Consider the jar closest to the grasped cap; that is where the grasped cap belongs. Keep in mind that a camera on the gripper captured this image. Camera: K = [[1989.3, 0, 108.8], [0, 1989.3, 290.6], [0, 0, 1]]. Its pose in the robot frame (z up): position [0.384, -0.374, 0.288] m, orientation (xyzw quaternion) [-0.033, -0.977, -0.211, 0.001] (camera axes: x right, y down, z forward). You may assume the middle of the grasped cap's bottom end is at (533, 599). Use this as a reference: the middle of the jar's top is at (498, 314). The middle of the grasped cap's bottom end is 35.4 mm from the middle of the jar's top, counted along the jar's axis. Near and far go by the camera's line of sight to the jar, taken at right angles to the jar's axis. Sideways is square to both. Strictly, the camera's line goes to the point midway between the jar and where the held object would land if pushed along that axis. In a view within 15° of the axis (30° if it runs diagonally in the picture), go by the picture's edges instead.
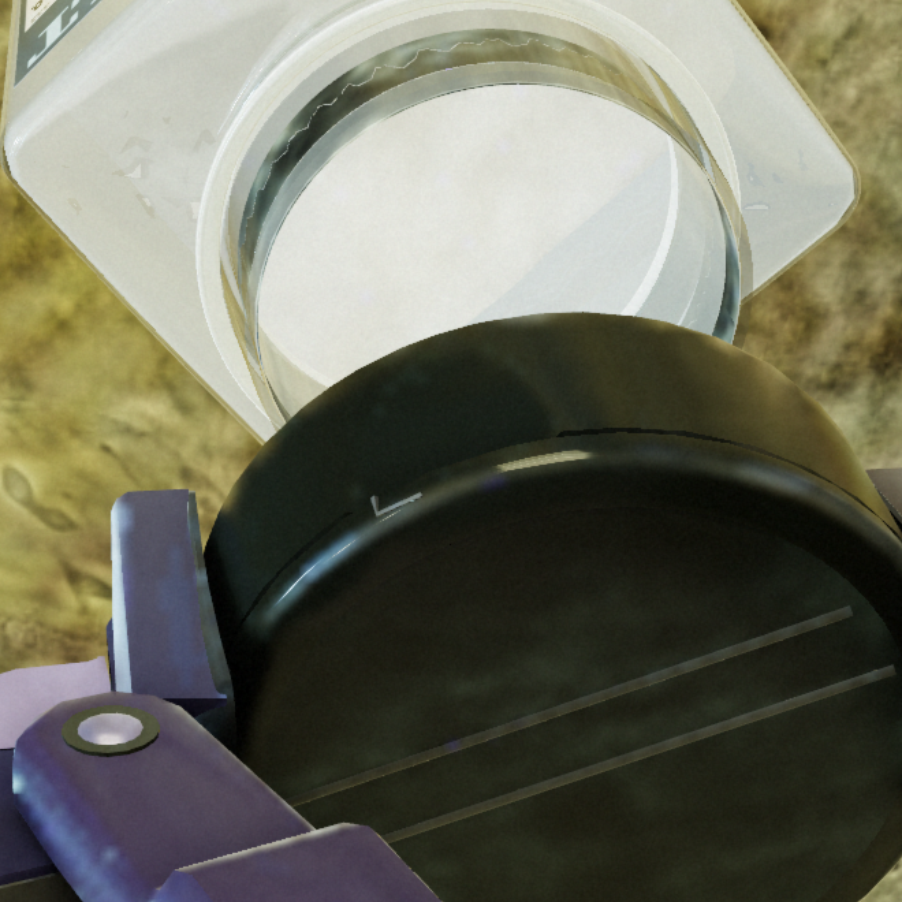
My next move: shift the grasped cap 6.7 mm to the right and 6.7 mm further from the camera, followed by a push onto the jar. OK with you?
Not yet. That move goes the wrong way. Swing the grasped cap's rear end 3° to the right and 5° nearer to the camera, pivoting on its leading end. Shift the grasped cap 6.7 mm to the right and 6.7 mm nearer to the camera. Then guide it straight on.

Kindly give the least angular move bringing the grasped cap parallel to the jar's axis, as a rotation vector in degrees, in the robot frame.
[5, -1, 0]

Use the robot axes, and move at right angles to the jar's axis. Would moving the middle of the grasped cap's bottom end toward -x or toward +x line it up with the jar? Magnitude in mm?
-x, 3.9 mm

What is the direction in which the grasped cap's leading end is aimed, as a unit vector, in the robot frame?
[-0.02, -0.10, -1.00]

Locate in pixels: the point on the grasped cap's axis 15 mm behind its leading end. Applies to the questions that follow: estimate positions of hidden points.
(571, 726)

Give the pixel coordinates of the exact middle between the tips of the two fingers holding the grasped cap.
(509, 571)

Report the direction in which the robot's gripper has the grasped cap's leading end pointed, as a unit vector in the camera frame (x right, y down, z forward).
[-0.01, -0.50, 0.87]

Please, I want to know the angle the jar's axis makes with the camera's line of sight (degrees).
28°

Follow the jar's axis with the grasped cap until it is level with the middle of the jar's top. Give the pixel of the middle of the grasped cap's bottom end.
(456, 397)
